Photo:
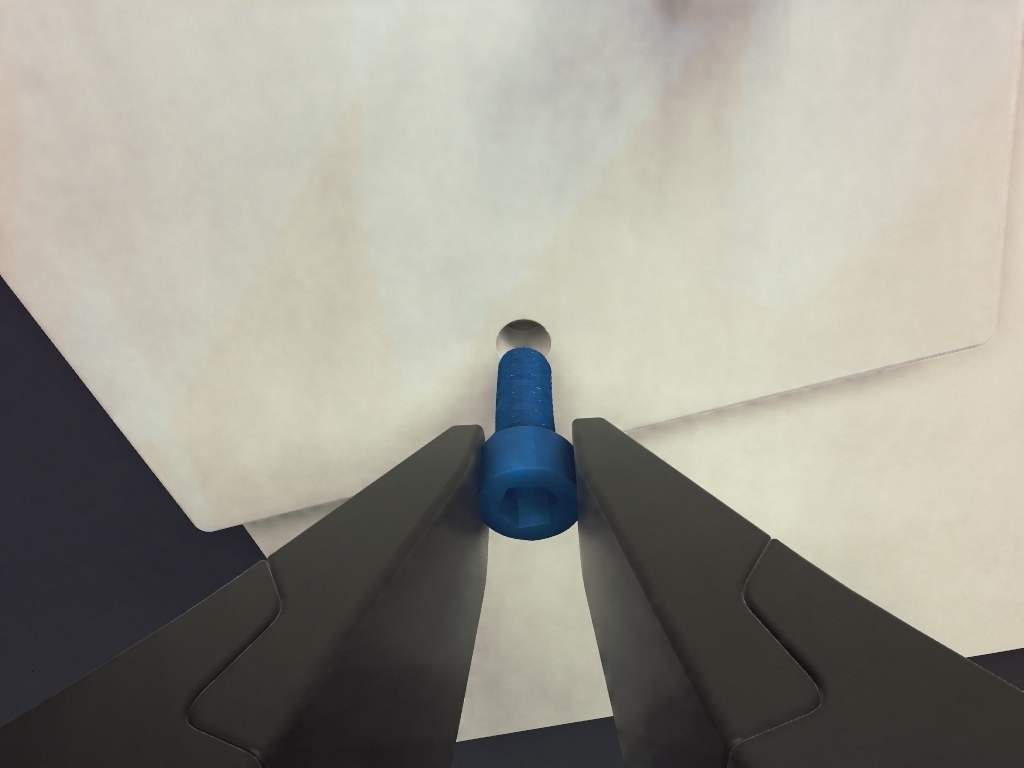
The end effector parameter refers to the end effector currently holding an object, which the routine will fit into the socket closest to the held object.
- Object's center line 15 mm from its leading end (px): (527, 434)
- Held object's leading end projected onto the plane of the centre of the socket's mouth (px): (523, 336)
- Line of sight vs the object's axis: 36°
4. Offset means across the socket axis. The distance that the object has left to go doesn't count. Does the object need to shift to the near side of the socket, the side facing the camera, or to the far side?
far
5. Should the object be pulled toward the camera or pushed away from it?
pushed
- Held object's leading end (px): (524, 368)
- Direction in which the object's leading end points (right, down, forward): [-0.01, -0.60, 0.80]
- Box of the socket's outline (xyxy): [496, 320, 550, 368]
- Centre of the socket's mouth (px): (523, 344)
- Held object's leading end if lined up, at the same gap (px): (524, 377)
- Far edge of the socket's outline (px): (523, 368)
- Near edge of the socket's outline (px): (522, 320)
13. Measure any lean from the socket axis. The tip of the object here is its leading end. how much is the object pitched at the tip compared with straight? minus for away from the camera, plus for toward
+5°
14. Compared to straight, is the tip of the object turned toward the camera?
Yes
